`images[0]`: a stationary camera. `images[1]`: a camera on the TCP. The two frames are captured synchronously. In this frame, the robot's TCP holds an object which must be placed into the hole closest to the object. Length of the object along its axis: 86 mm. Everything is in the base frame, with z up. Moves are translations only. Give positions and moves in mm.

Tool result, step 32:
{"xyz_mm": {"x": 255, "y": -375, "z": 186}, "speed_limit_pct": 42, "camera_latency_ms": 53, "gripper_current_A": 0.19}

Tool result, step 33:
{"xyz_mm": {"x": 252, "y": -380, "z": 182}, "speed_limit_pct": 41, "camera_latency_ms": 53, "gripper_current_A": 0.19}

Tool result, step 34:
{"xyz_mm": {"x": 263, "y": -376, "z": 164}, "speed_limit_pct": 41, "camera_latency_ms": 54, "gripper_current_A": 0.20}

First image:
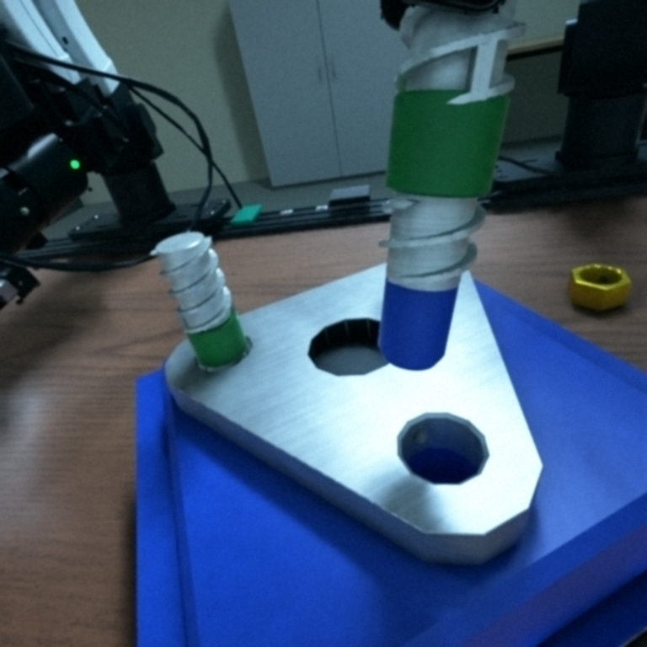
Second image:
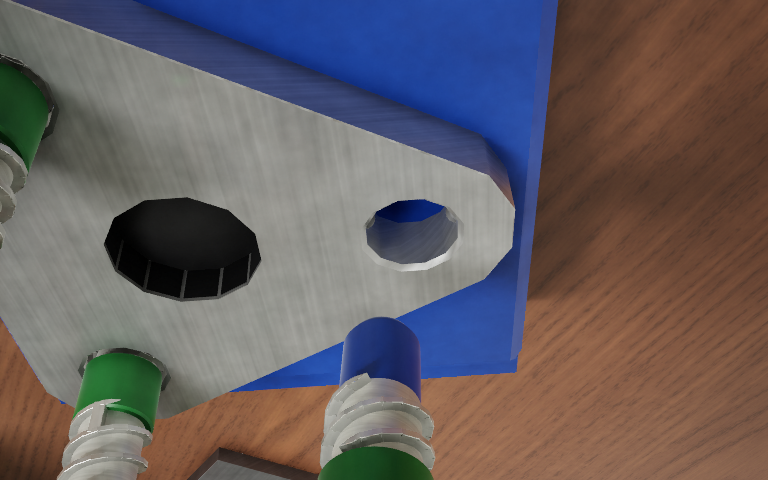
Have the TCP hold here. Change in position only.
{"x": 0, "y": 0, "z": 0}

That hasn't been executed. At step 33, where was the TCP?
{"x": 252, "y": -380, "z": 182}

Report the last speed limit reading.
41%
